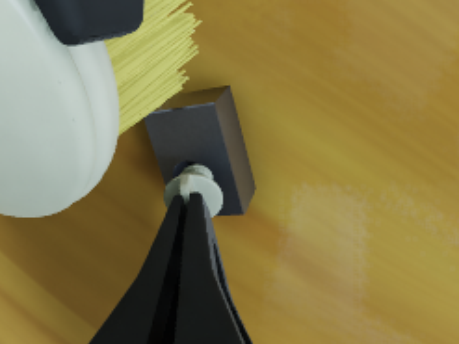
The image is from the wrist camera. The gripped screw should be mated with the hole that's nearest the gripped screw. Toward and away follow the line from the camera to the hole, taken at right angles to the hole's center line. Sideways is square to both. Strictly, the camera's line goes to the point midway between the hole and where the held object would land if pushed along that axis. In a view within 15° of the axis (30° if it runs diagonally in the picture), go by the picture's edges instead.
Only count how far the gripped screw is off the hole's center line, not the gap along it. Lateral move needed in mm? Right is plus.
-2 mm
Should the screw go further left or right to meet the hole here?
left
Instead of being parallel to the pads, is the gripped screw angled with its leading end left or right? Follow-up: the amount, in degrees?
left, 1°
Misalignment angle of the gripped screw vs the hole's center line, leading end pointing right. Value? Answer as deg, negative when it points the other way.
-13
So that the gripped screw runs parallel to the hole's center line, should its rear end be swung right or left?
left
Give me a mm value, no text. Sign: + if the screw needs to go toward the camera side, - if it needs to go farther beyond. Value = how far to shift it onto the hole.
-4
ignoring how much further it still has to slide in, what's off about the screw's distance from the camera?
it's too close
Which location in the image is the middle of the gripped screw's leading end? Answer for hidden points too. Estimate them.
[197, 175]
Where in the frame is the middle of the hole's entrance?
[190, 178]
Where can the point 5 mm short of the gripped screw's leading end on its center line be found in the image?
[196, 183]
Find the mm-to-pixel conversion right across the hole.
2.6
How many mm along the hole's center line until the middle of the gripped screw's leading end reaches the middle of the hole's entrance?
2 mm
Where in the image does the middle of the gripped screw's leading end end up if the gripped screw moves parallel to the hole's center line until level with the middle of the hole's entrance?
[198, 173]
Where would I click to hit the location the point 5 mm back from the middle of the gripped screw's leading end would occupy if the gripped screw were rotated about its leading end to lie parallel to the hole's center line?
[192, 182]
